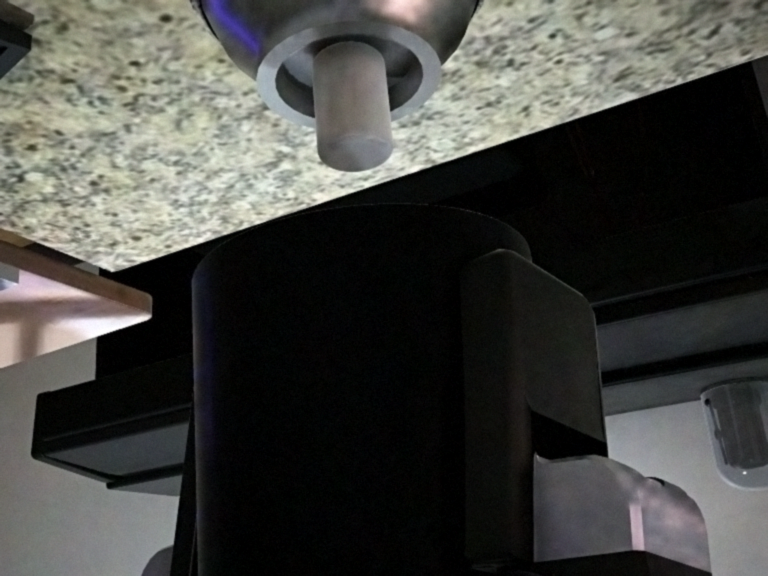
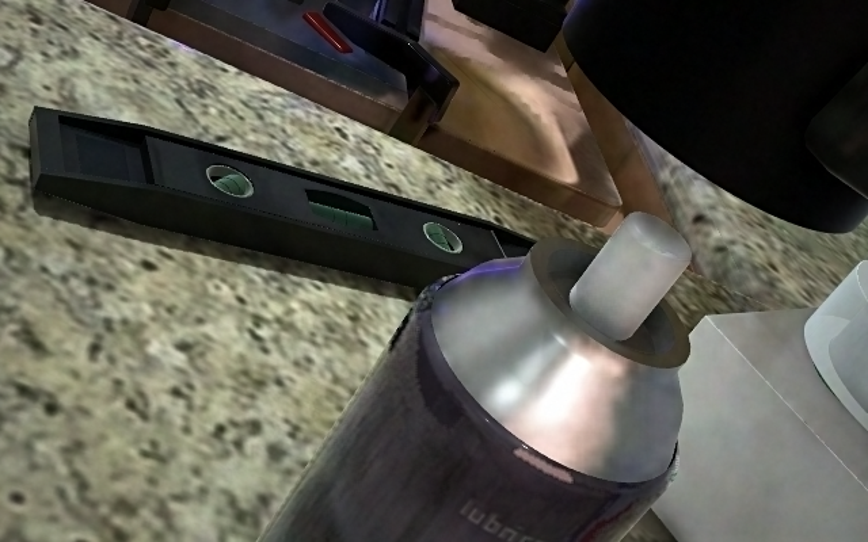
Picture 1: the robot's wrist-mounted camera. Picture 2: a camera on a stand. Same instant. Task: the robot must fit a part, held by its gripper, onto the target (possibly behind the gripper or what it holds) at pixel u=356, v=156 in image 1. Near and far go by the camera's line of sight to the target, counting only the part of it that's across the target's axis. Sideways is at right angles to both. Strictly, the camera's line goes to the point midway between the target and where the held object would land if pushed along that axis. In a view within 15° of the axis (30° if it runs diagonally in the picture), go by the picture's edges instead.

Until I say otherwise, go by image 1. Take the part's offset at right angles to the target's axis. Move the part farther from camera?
No
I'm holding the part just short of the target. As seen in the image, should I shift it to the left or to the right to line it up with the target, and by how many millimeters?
To the right, 1 mm
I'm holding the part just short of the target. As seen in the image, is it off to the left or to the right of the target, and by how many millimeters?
To the left, 1 mm
